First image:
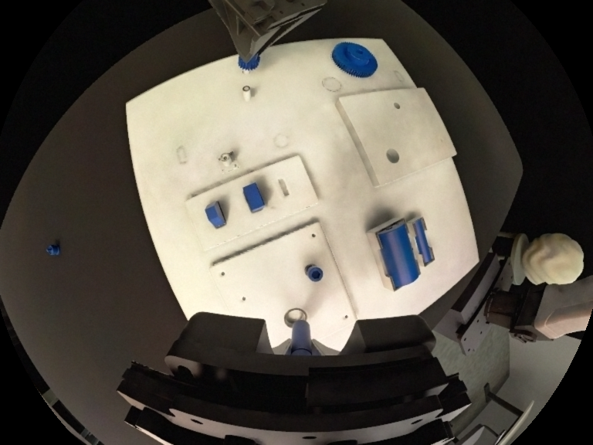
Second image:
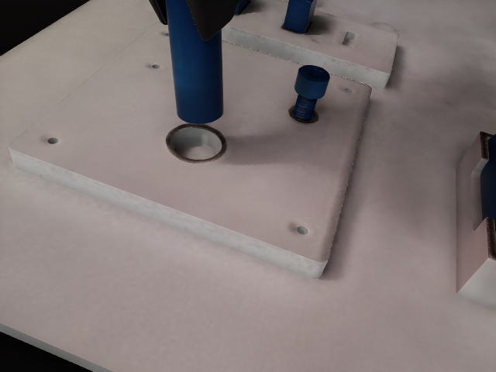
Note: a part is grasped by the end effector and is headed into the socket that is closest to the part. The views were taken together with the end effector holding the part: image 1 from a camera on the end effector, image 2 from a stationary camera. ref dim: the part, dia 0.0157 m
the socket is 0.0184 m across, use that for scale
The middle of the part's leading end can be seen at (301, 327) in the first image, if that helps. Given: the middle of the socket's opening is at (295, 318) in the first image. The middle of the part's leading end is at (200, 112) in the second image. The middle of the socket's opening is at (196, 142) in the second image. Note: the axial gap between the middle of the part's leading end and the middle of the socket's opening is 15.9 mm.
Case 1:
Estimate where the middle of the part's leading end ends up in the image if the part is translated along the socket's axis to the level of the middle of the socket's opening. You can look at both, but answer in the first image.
(298, 320)

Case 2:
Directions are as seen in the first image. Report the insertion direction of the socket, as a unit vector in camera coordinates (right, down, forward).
[-0.16, 0.04, 0.99]

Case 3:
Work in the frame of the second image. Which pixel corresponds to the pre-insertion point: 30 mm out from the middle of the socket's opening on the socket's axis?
(203, 71)

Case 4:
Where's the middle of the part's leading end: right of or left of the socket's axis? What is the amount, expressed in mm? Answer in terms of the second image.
right, 0.3 mm

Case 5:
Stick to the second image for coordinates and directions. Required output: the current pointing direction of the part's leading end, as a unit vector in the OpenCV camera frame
[-0.01, 0.77, 0.63]

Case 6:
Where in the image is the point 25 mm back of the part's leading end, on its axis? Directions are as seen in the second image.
(195, 39)

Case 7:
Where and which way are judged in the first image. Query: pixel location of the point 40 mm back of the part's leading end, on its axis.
(301, 350)

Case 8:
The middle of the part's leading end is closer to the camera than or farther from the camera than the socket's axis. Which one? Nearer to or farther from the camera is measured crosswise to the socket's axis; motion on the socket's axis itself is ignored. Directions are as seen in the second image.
closer

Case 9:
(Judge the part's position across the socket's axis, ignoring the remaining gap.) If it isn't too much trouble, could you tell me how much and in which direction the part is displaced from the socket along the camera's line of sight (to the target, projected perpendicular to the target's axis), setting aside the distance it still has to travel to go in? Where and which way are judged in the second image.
3.1 mm toward the camera

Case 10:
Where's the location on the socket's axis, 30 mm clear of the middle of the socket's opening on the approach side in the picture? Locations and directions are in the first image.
(301, 332)

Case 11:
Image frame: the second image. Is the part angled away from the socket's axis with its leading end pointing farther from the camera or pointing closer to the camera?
closer

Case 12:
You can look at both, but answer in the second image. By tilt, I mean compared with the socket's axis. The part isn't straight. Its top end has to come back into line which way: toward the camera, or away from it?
toward

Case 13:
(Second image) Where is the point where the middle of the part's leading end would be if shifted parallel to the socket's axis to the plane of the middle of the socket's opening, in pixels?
(197, 148)
